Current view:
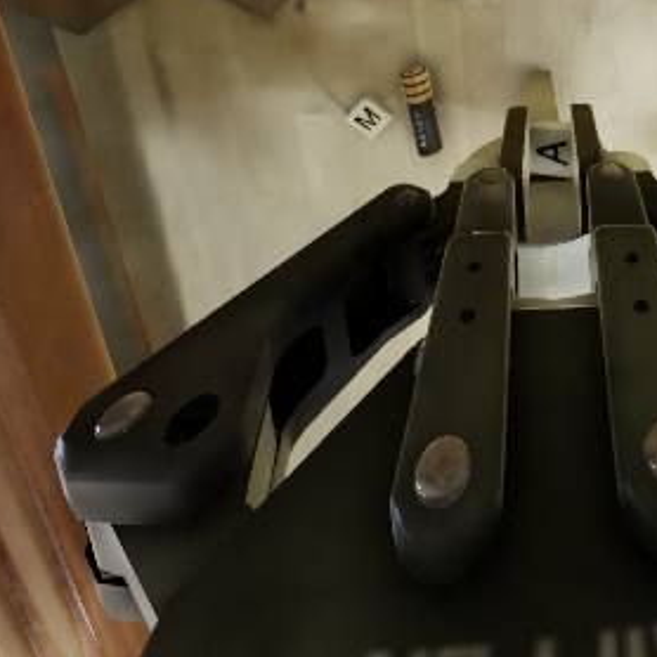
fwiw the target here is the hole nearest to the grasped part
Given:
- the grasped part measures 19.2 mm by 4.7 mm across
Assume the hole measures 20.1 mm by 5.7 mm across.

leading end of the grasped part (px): [552, 172]
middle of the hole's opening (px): [537, 176]
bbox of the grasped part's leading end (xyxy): [524, 165, 580, 180]
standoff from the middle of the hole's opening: 3.5 mm
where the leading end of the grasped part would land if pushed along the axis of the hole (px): [553, 181]
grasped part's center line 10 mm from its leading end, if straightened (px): [551, 147]
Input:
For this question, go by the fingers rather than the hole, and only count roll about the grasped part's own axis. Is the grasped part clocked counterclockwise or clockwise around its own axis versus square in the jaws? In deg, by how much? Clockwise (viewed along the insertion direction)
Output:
12.6° clockwise
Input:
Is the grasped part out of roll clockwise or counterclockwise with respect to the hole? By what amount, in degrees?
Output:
12.7° clockwise
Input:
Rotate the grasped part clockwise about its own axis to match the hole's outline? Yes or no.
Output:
no
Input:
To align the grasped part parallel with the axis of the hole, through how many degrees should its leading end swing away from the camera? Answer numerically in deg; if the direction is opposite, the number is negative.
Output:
-2.0
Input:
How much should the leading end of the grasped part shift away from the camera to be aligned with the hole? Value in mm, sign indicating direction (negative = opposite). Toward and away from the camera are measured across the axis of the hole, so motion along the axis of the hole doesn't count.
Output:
3.1
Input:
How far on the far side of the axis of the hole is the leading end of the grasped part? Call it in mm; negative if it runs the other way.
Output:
-3.1
